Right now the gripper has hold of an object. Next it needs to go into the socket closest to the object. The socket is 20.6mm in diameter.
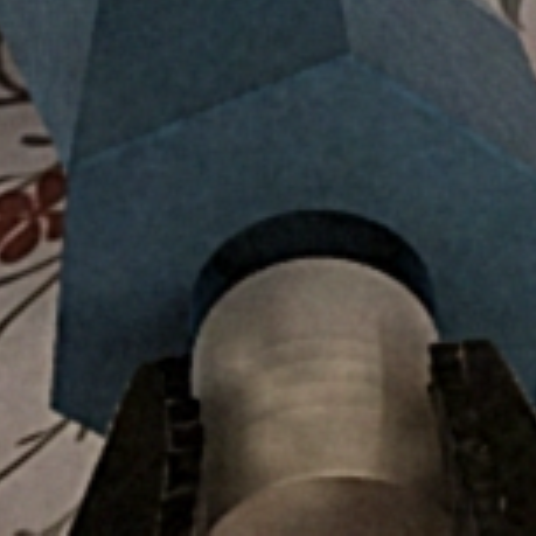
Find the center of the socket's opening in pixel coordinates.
(312, 313)

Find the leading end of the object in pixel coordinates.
(317, 364)

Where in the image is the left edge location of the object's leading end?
(193, 374)

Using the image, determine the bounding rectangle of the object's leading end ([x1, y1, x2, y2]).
[192, 256, 440, 467]

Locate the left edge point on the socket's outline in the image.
(189, 324)

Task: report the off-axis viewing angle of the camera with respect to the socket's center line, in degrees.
43.1

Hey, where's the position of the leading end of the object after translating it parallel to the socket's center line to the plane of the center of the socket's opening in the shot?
(313, 317)

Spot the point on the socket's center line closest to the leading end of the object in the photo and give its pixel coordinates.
(316, 360)

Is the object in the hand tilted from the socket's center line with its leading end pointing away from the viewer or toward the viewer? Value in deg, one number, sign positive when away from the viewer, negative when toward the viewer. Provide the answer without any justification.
3.5

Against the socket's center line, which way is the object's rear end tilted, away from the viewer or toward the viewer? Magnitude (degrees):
3.5° toward
